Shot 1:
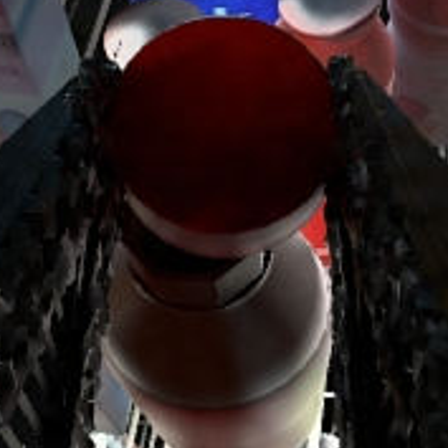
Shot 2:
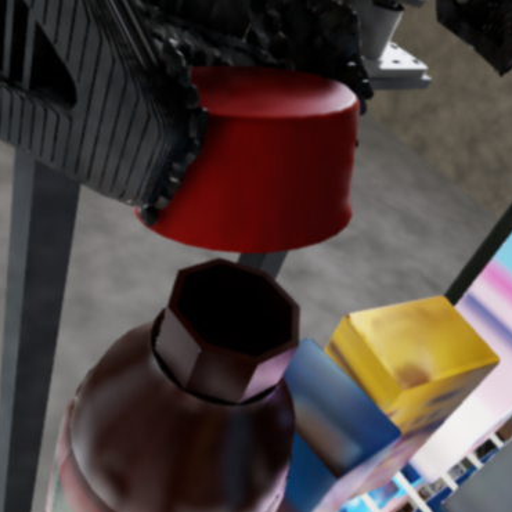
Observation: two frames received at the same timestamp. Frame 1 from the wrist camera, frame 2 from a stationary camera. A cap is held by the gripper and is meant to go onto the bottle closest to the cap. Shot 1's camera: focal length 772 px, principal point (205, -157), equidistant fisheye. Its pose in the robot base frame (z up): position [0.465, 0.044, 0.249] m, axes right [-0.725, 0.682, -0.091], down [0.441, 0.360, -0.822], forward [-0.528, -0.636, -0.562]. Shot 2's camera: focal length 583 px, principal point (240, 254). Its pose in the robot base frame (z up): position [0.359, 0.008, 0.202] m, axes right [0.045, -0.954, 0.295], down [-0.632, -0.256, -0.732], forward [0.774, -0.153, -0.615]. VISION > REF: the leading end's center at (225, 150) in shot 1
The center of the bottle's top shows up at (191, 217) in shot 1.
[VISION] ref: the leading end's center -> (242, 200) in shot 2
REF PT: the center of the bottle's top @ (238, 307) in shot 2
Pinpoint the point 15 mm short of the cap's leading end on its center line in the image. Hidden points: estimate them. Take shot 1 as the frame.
(223, 120)

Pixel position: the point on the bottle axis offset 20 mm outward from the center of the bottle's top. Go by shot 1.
(177, 155)

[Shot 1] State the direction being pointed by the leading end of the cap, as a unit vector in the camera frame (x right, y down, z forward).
[0.04, 0.61, 0.79]

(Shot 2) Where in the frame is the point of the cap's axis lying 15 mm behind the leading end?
(247, 94)

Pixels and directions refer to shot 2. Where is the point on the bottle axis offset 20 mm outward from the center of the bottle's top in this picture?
(276, 219)

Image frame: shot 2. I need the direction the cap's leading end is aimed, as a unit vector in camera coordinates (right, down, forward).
[-0.04, 0.88, 0.48]

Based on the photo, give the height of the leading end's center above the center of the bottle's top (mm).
24.1 mm

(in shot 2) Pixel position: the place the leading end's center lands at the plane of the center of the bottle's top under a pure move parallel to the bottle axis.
(199, 314)

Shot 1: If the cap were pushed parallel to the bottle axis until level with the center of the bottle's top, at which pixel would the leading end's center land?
(236, 226)

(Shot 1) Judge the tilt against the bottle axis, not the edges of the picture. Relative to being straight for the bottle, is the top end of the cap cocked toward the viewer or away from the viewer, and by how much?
Toward the viewer, 19°

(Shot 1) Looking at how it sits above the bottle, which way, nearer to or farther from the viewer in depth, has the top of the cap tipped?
Toward the viewer

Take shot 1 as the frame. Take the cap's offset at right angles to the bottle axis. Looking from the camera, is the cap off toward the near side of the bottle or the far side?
Near side

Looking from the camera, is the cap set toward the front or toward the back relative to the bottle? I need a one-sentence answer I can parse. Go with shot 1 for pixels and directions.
It is set toward the front.

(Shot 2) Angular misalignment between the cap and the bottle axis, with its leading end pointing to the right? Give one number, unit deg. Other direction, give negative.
+17

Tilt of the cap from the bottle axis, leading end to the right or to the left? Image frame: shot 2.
right
